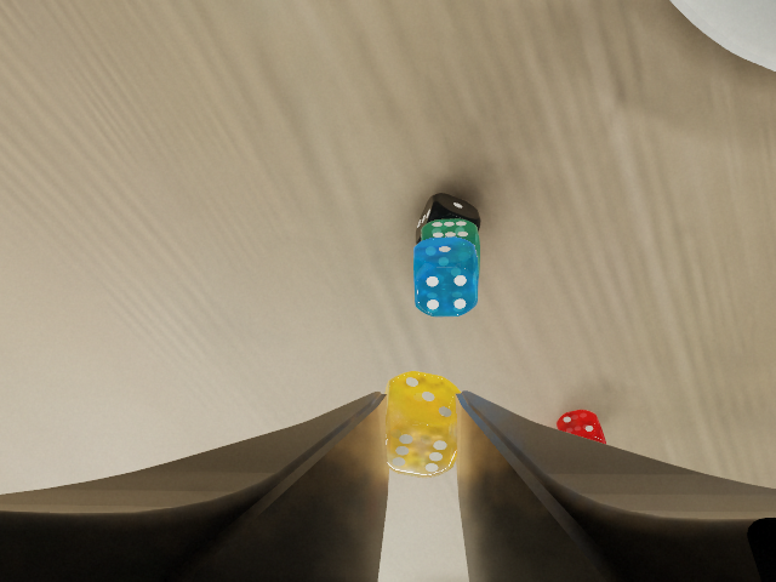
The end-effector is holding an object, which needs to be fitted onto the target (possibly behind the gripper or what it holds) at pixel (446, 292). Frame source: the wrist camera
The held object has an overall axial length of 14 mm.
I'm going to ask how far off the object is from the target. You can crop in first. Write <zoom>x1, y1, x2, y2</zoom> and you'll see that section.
<zoom>300, 220, 560, 480</zoom>
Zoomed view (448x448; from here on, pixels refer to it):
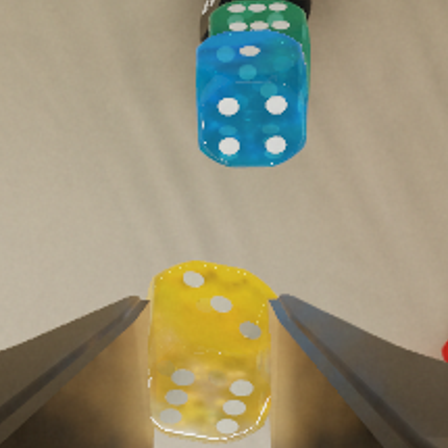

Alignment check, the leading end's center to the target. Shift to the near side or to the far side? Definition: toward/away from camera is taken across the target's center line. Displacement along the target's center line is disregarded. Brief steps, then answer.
Leading end at (205, 304), target at (252, 126)
Gap along the axis ≈ 20.6 mm
Pushed straight on, it lands at (204, 196)
Its miss has a component of 67.3 px to the far side
Scale that way ≈ 6.38 px/mm
Offset = 67.3 / 6.38 = 10.5 mm
Answer: near side
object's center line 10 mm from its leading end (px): (205, 372)
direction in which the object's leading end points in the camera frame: [0.05, -0.54, 0.84]
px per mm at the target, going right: 8.0
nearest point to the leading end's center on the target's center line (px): (263, 228)
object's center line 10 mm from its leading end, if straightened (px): (207, 371)
